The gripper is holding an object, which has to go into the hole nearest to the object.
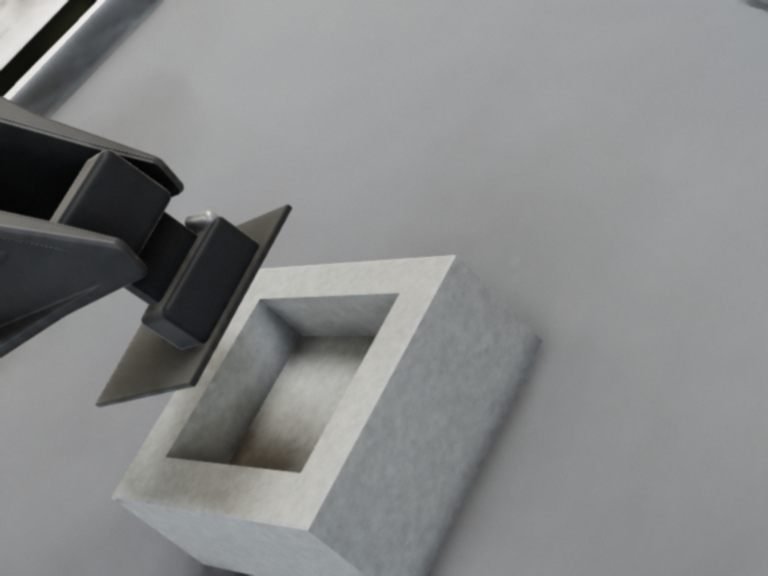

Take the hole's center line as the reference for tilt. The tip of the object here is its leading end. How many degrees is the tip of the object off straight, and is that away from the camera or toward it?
8°, toward the camera

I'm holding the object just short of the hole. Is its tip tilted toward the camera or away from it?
Toward the camera.

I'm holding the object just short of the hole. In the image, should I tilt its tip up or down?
Down

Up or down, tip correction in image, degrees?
Down 5°

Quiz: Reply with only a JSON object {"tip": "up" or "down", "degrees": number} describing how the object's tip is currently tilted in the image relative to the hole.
{"tip": "up", "degrees": 5}

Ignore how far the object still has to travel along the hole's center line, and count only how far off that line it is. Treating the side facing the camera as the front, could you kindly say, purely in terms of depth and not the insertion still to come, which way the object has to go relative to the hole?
Toward the front

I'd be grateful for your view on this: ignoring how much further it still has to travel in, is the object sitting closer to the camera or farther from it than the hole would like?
farther

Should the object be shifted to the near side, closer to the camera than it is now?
Yes
